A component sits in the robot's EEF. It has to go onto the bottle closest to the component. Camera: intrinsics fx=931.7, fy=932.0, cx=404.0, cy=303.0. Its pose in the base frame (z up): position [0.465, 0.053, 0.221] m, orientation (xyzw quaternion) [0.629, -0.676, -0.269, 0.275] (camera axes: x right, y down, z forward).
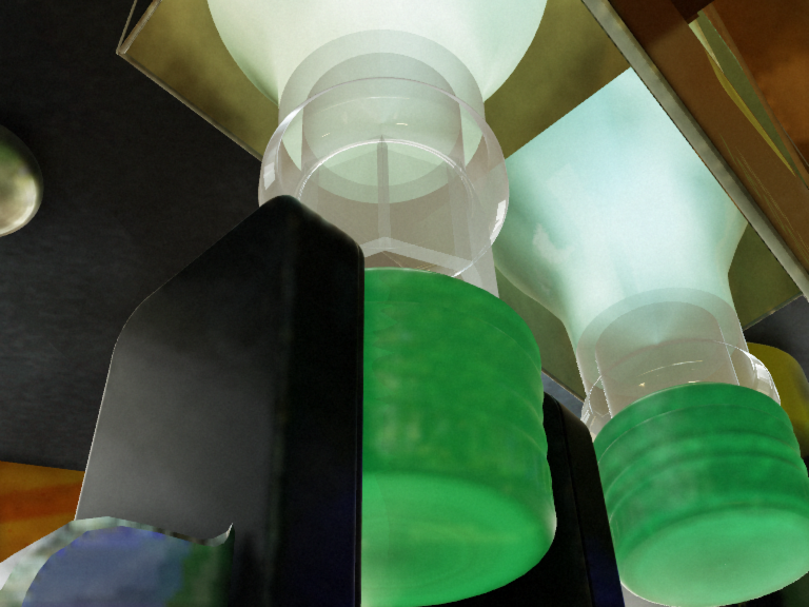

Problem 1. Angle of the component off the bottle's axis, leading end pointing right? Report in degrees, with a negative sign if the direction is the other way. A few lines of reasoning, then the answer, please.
Leading end at [387, 353]
10 mm back along its center line: [387, 455]
If it were straight, that would be at [390, 449]
The difference has a component of 3.2 px left
At about 12.79 px/mm, that's 3.2 / 12.79 = 0.3 mm
Its rear end leans asin(0.3 / 10) = 2° that way, so its leading end points right
Answer: +2

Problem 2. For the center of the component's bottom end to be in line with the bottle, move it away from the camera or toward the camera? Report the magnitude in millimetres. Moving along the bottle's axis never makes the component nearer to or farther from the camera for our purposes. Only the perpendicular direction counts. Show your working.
Leading end at [387, 353], bottle at [387, 324]
Gap along the axis ≈ 3.6 mm
Pushed straight on, it lands at [387, 322]
Its miss has a component of 1.8 px toward the camera
Scale that way ≈ 7.82 px/mm
Offset = 1.8 / 7.82 = 0.2 mm
Answer: 0.2 mm away

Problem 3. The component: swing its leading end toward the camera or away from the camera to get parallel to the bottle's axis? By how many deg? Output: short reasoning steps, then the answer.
Leading end at [387, 353]
10 mm back along its center line: [387, 455]
If it were straight, that would be at [390, 449]
The difference has a component of 7.1 px away from the camera
At about 7.56 px/mm, that's 7.1 / 7.56 = 0.9 mm
Its rear end leans asin(0.9 / 10) = 5° that way, so its leading end points toward the camera
Answer: 5 deg away

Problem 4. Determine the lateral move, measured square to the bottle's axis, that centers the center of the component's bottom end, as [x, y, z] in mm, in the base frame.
[-0.2, -0.1, 0.0]

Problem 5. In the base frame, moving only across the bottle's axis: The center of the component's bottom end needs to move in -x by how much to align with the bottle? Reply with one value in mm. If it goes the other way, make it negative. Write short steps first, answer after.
Move right ≈ 0.1 mm, along [-0.05, -1.00, 0.00]
Move away from the camera ≈ 0.2 mm, along [-1.00, 0.05, 0.00]
x: 0.1 × -0.05 + 0.2 × -1.0 = -0.2 mm
Answer: +0.2

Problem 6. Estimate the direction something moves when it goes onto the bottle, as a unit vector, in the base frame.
[0.00, 0.00, -1.00]

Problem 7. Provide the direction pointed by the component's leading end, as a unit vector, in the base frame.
[0.09, -0.03, -1.00]

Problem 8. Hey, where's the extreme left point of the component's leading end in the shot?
[241, 354]

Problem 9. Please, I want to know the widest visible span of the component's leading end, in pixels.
295

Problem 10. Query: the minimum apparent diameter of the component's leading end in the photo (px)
175

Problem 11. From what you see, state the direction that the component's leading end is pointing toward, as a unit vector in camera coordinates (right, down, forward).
[-0.01, -0.77, 0.64]

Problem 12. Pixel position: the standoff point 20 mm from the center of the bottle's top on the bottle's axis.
[393, 522]
